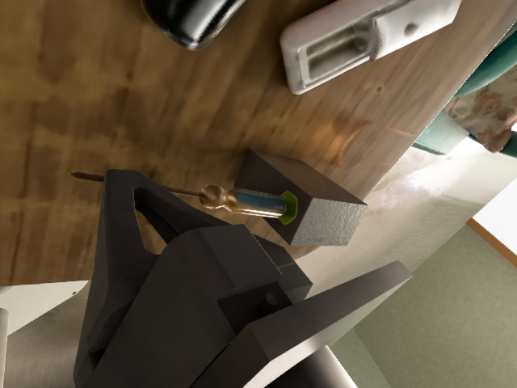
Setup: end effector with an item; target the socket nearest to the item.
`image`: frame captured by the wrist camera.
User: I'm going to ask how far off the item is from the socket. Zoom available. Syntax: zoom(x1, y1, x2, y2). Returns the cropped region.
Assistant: zoom(200, 160, 310, 270)
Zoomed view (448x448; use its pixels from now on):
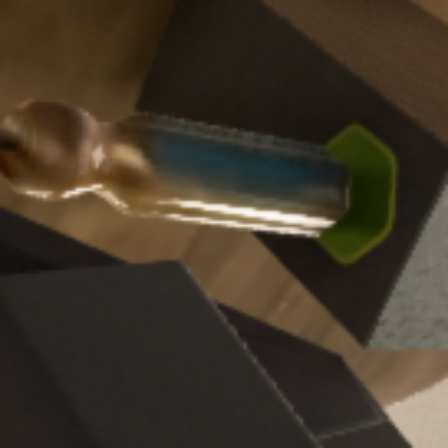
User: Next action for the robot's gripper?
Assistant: Swing the item's rear end 2 degrees down in the image, pivoting on its leading end. Then push it straight in.
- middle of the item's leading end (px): [331, 193]
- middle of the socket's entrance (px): [349, 194]
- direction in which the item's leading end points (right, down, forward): [0.75, 0.14, 0.64]
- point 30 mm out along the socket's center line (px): [191, 177]
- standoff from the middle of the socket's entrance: 2.2 mm
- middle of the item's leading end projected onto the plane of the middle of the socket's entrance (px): [342, 194]
